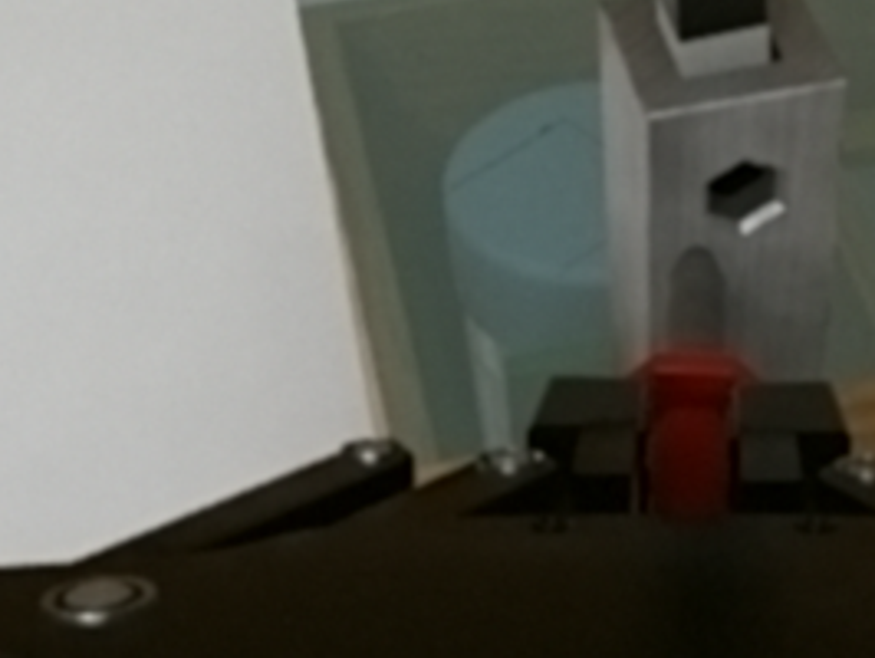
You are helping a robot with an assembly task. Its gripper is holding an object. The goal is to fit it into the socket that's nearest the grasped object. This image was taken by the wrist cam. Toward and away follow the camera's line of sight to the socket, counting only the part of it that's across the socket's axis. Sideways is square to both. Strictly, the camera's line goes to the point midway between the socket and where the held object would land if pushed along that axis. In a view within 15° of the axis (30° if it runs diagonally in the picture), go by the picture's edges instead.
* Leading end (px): (697, 257)
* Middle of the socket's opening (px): (743, 196)
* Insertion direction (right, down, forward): [-0.21, -0.74, 0.64]
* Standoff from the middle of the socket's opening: 4 mm
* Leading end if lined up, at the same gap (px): (754, 220)
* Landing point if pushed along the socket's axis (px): (687, 233)
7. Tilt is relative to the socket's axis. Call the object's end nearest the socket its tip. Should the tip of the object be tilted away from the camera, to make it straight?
No
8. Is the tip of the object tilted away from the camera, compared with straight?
Yes
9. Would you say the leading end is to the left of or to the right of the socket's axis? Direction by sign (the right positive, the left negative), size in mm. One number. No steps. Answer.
-7
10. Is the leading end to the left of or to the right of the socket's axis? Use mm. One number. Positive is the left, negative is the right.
7
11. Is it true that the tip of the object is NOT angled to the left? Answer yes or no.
yes
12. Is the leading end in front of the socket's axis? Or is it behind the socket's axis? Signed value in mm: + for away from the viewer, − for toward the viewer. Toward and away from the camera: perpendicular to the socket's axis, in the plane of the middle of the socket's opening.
2
